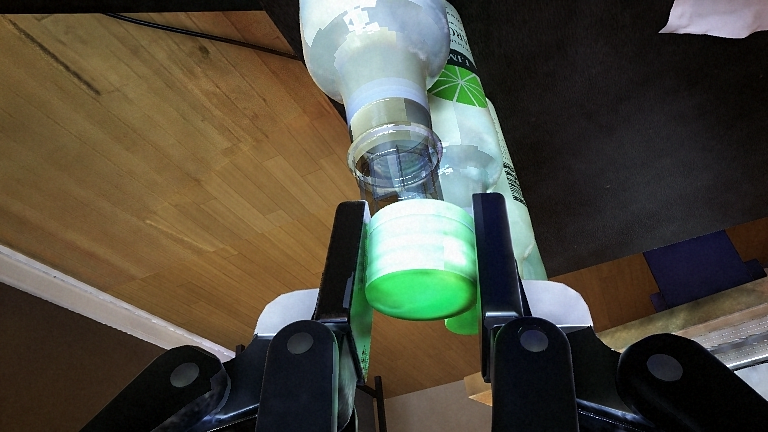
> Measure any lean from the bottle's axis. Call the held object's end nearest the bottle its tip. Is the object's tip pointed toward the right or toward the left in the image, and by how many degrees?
Toward the right, 8°
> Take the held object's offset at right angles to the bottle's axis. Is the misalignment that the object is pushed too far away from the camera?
No
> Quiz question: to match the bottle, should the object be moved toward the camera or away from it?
Away from it
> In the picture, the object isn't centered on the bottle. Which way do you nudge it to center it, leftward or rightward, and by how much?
Leftward, 3.4 mm
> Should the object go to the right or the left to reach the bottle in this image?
The left
